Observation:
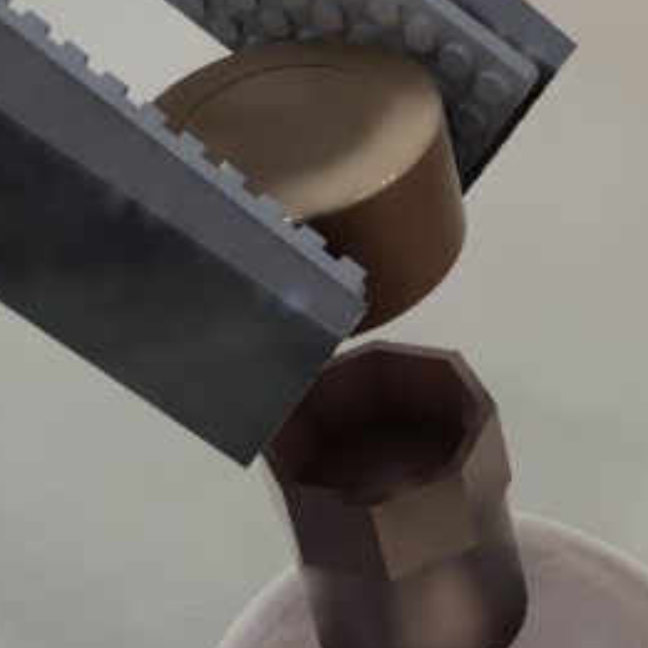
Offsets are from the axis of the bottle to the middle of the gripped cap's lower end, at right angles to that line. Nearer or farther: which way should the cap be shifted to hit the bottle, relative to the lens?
Nearer
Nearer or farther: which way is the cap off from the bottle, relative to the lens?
Farther
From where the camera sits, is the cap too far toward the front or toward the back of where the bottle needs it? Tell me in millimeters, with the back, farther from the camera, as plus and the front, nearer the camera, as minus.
+1.7 mm
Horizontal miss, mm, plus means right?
-1.6 mm
